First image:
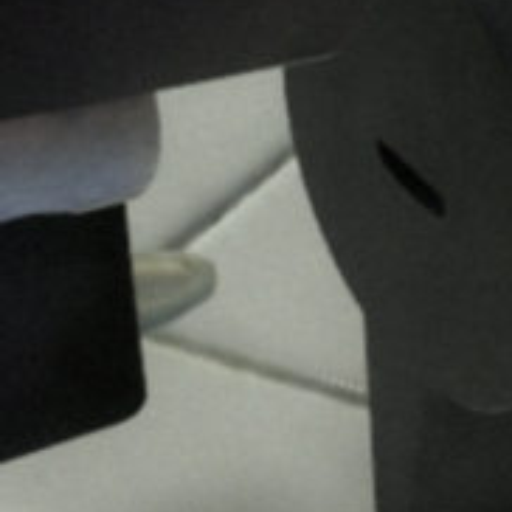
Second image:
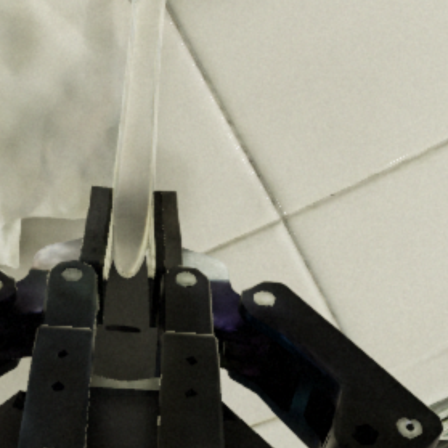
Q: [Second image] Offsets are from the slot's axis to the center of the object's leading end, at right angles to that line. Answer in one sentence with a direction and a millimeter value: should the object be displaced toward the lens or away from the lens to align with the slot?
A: It should be displaced 4.0 mm toward the lens.
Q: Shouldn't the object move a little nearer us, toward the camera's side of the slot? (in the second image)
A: Yes
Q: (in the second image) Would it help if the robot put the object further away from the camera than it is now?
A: No
